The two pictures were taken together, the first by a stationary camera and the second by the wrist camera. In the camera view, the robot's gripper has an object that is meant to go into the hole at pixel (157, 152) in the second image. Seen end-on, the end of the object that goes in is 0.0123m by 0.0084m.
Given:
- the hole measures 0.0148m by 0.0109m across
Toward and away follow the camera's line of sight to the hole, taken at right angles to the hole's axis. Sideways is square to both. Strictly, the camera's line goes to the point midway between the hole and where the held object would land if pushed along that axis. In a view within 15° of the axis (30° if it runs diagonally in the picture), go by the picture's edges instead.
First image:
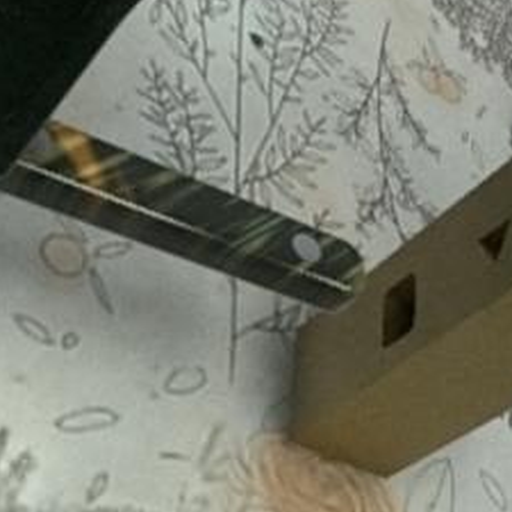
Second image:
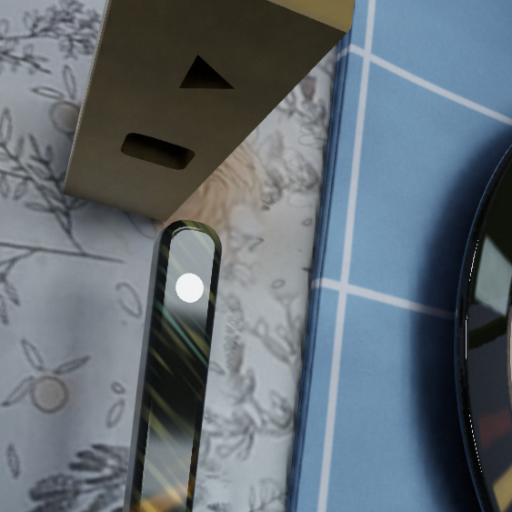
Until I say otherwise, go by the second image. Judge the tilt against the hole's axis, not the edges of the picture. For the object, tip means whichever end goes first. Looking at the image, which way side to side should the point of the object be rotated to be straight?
Right

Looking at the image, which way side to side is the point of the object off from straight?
Left

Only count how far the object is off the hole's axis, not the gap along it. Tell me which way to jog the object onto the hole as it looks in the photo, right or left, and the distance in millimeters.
Left, 9.1 millimeters

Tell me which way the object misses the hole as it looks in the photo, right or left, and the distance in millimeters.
Right, 9.1 millimeters

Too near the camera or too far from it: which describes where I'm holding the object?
Too near the camera.

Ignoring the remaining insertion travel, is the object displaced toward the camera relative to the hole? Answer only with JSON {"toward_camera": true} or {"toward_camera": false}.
{"toward_camera": true}

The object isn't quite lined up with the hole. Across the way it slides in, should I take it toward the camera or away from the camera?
away

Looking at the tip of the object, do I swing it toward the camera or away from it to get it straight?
Away
